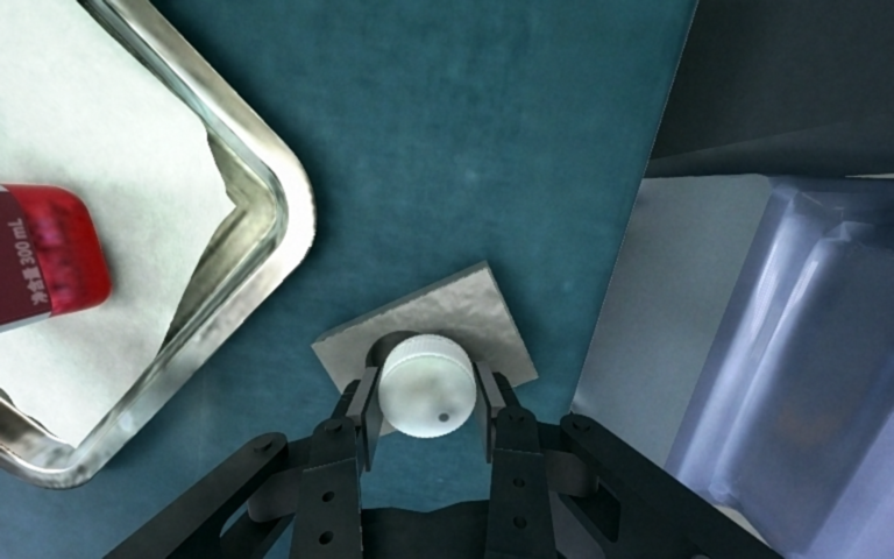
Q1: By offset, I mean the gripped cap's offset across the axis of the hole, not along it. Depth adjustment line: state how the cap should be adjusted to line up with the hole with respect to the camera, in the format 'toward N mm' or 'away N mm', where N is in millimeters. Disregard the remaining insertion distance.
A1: away 4.5 mm
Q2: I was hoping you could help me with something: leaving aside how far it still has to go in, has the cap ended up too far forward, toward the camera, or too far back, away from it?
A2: forward
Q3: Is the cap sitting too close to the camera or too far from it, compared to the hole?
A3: Too close
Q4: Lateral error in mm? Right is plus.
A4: 9.9 mm
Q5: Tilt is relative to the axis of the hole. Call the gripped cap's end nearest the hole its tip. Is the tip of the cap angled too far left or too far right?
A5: Too far left
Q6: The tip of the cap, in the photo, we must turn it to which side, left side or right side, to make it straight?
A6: right
